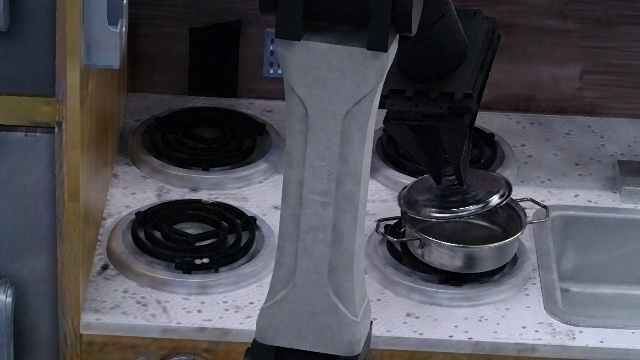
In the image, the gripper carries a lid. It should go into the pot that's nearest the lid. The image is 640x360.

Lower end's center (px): (454, 194)
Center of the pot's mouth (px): (464, 213)
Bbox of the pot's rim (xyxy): [403, 183, 524, 244]
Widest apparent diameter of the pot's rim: 121 px
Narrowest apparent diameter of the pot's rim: 60 px
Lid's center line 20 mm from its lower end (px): (451, 171)
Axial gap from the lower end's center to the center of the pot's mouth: 12 mm
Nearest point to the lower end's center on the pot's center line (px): (465, 200)
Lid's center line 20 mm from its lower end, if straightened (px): (456, 172)
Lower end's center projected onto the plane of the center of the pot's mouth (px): (453, 207)
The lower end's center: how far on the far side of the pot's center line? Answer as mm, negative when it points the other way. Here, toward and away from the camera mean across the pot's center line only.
8
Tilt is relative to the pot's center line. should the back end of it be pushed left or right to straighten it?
right
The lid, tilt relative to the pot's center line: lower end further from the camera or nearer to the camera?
Nearer
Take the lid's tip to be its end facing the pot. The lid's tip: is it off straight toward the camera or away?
Toward, by 3°.
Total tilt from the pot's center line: 12°
